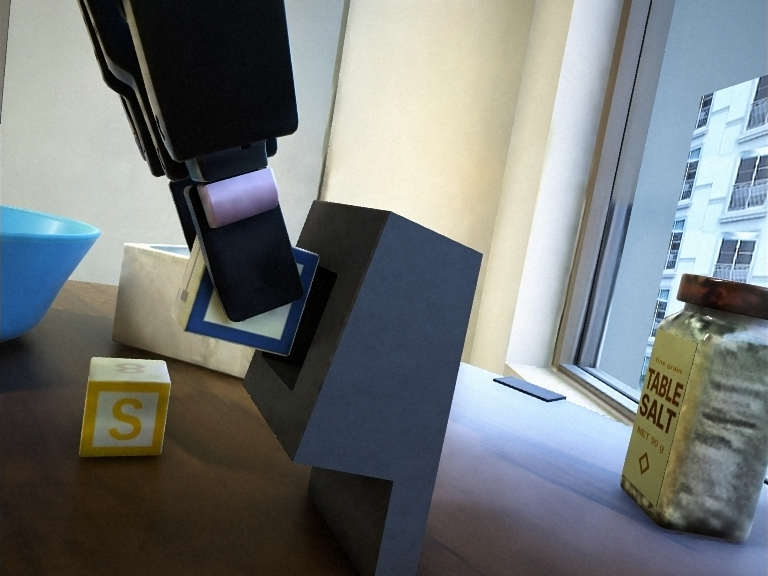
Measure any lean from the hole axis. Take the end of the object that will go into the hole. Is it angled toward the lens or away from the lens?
Toward the lens
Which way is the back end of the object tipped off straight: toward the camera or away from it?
The back end is tipped away from the camera.
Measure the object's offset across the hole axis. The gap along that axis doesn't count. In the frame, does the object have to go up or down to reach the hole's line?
It has to go down in the frame.
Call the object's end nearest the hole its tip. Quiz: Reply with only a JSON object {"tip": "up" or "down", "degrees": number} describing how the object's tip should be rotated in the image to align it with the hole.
{"tip": "down", "degrees": 2}
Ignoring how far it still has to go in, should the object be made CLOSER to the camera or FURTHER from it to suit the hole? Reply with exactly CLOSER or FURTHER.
CLOSER
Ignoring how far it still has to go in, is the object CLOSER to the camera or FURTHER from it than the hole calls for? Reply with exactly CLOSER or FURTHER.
FURTHER
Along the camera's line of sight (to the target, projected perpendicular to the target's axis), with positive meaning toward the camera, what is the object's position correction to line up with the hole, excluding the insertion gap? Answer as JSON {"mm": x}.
{"mm": 2.0}
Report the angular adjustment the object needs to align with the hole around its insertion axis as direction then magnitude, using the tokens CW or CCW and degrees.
CW 5
